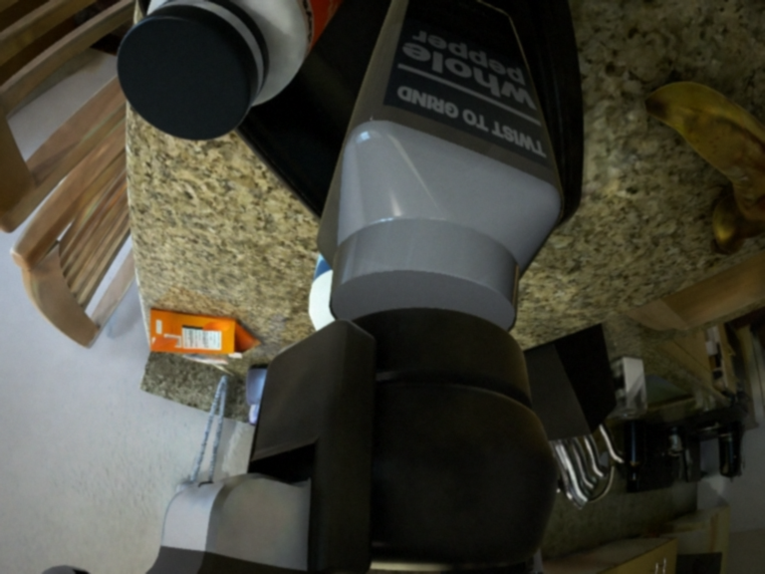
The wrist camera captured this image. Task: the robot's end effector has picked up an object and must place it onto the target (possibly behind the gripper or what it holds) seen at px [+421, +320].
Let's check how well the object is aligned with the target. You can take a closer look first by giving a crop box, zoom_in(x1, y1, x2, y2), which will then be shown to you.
zoom_in(200, 114, 660, 574)
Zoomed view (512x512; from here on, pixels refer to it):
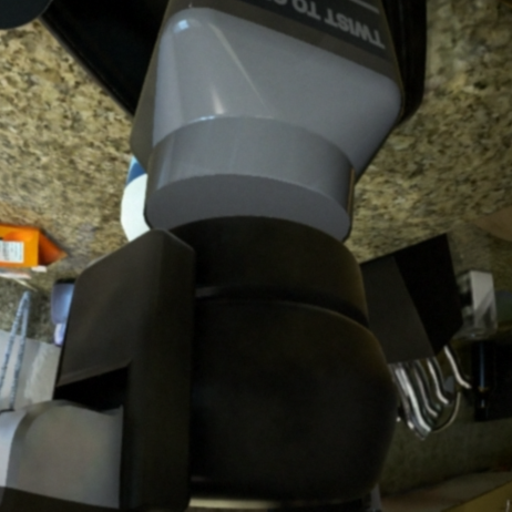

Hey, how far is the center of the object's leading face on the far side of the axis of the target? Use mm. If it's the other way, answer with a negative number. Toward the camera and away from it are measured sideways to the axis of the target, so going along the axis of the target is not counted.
6.0

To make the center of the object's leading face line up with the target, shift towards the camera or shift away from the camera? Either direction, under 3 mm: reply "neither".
Towards

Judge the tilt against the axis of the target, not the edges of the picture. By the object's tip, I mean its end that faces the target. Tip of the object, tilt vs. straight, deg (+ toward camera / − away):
-14°

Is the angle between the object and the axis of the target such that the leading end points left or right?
Left

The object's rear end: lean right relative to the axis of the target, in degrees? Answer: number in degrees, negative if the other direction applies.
4
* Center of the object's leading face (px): (243, 288)
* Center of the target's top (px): (246, 230)
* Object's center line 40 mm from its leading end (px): (238, 491)
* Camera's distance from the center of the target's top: 8.5 cm
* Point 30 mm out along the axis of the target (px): (229, 382)
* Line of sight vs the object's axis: 59°
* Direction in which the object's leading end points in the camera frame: [0.06, -0.72, 0.69]
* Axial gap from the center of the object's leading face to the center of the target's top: 10.2 mm
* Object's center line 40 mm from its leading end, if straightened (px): (220, 487)
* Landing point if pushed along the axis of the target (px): (248, 242)
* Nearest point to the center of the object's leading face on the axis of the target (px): (241, 279)
